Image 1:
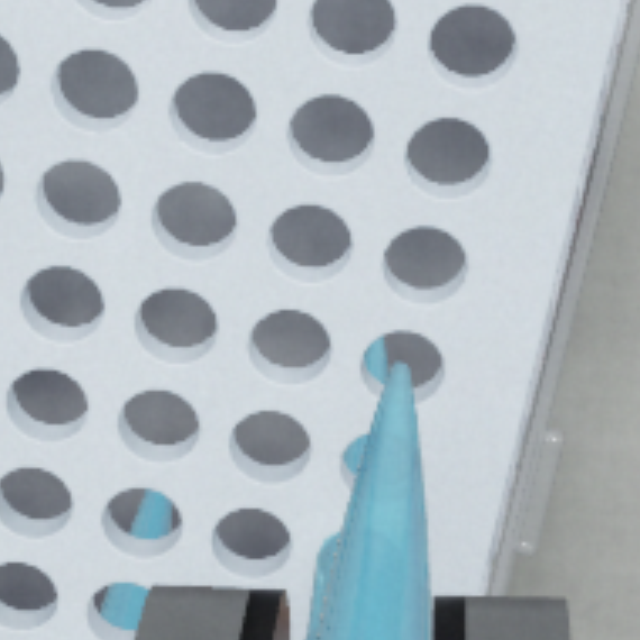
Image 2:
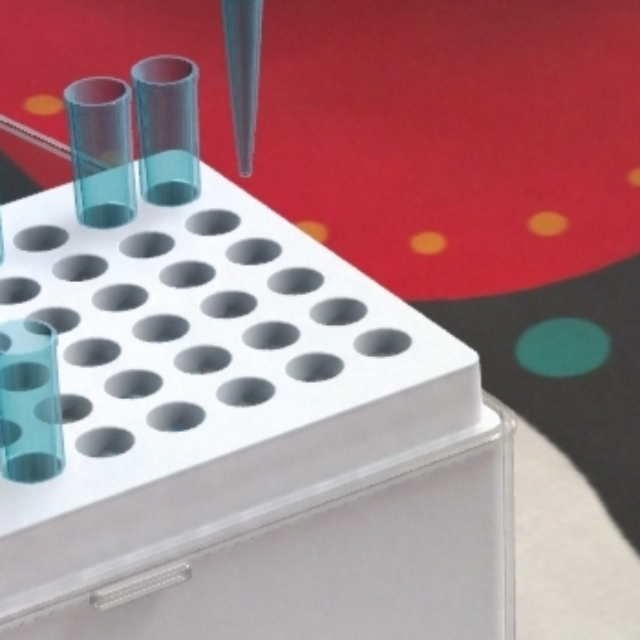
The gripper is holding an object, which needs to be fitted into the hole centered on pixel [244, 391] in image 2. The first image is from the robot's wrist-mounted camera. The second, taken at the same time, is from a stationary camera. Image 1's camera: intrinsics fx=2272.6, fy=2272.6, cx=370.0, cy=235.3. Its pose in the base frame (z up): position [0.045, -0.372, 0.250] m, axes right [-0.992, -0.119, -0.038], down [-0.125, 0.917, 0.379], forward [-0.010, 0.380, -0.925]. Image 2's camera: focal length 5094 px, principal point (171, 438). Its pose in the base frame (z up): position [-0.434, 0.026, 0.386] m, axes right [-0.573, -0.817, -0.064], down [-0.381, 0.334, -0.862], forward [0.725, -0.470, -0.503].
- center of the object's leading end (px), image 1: (400, 370)
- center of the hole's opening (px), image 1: (424, 267)
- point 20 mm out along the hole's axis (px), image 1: (420, 362)
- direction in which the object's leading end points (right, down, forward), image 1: [0.05, -0.32, 0.95]
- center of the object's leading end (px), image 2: (245, 174)
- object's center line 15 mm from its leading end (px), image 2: (243, 65)
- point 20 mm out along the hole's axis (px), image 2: (235, 254)
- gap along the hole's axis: 29.4 mm
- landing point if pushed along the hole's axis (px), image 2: (258, 377)
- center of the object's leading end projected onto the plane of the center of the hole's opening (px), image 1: (408, 228)
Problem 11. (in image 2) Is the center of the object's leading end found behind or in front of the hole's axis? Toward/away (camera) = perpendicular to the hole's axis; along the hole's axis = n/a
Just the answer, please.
behind
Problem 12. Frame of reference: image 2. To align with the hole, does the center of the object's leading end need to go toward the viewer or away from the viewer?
toward
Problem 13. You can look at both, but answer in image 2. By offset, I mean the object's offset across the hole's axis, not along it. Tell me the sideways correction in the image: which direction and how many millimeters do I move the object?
Left, 1.9 mm
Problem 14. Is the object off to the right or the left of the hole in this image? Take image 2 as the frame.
The right
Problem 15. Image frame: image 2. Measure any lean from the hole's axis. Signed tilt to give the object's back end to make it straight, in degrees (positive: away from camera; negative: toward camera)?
-3°
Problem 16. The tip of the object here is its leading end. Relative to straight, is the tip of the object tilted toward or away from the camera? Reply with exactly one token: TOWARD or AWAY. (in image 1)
AWAY
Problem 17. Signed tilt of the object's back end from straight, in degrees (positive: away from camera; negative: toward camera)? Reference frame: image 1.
-3°
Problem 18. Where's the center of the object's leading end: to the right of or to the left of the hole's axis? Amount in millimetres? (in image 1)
1.6 mm left
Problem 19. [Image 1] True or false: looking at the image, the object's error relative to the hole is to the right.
False
